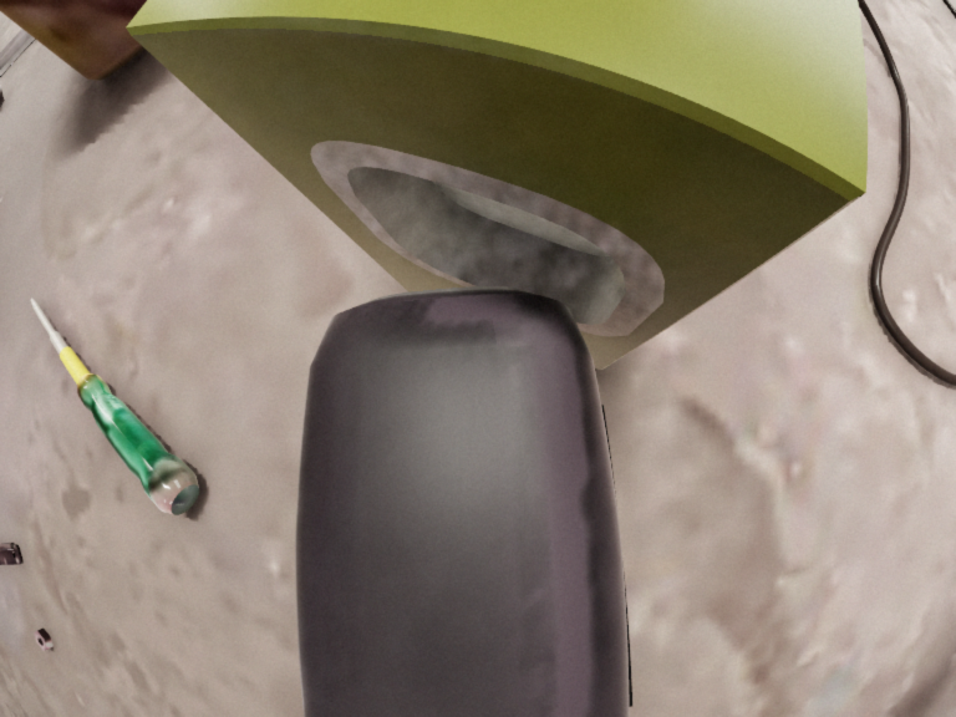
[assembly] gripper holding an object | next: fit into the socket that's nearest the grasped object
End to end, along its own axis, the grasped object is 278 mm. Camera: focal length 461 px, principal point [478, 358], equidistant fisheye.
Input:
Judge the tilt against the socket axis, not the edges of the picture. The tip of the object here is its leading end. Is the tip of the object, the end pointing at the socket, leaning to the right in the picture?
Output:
No
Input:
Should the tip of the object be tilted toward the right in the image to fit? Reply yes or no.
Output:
yes
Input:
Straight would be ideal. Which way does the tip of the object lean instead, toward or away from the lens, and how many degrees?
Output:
Away from the lens, 12°
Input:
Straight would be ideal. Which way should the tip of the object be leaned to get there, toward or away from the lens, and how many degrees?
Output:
Toward the lens, 12°
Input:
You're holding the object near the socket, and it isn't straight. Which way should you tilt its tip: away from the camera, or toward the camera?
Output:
toward
